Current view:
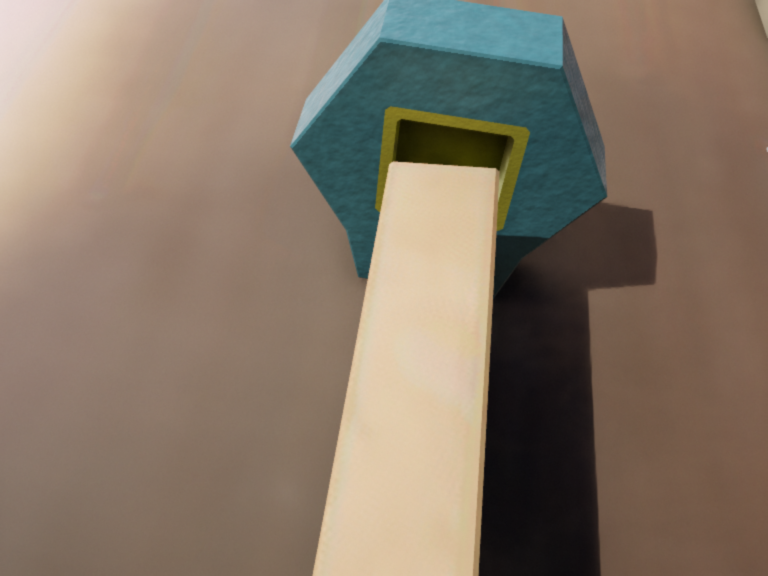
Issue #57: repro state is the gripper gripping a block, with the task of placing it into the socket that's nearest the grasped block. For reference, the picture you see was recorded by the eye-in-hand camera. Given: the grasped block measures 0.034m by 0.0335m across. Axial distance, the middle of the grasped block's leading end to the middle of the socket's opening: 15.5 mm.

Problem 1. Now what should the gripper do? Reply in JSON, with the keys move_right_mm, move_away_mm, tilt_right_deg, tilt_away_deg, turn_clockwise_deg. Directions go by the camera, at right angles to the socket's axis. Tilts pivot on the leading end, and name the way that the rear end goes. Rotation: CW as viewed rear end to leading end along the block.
{"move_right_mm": 0.2, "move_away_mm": 0.3, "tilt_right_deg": -1, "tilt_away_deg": 0, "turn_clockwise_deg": 6}
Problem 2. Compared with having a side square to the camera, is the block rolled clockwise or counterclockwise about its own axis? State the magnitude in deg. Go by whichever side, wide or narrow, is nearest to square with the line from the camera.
counterclockwise, 3.0°
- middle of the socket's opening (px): [447, 172]
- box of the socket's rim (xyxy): [387, 118, 515, 221]
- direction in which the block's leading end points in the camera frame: [0.13, -0.76, 0.64]
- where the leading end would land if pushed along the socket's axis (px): [446, 171]
